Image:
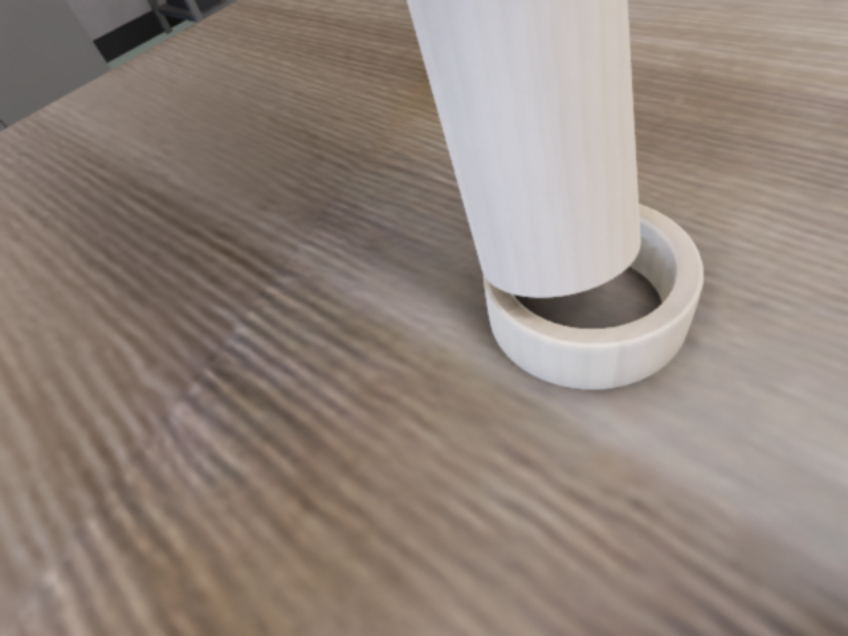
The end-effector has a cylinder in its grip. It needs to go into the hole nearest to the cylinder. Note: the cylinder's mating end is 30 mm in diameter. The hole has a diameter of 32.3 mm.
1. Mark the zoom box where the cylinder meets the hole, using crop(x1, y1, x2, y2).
crop(270, 0, 790, 520)
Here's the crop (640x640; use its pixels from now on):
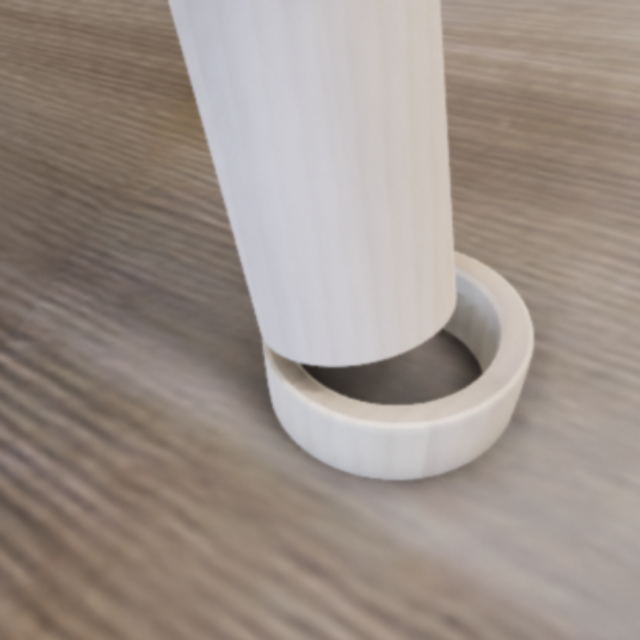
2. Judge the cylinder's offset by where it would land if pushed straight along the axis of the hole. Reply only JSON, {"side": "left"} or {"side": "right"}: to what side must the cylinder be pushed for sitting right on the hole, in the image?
{"side": "right"}
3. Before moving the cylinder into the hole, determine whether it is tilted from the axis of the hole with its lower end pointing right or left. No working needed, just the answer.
right
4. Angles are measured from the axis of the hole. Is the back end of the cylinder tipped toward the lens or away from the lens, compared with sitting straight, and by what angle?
Away from the lens, 11°
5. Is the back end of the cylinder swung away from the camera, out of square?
Yes
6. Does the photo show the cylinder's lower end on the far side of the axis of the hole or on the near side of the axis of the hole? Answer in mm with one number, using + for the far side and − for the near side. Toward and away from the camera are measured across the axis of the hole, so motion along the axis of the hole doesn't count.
-2.0
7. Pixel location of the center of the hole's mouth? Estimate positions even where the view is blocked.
(390, 322)
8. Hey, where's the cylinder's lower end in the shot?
(353, 307)
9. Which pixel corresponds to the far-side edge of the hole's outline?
(392, 255)
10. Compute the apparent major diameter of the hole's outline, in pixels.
216
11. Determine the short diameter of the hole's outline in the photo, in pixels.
148
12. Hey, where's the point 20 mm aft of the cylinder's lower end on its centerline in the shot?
(333, 187)
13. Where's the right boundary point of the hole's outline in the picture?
(504, 323)
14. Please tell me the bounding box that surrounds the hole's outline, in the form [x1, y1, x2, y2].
[288, 255, 503, 403]
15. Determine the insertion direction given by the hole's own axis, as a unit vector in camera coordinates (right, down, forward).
[0.19, 0.62, 0.76]
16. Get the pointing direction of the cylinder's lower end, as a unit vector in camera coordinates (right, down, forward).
[0.29, 0.76, 0.58]
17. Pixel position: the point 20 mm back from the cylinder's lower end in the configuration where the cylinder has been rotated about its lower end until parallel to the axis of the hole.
(354, 200)
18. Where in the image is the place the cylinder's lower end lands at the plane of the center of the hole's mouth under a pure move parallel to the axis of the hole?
(353, 331)
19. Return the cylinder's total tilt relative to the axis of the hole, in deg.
14
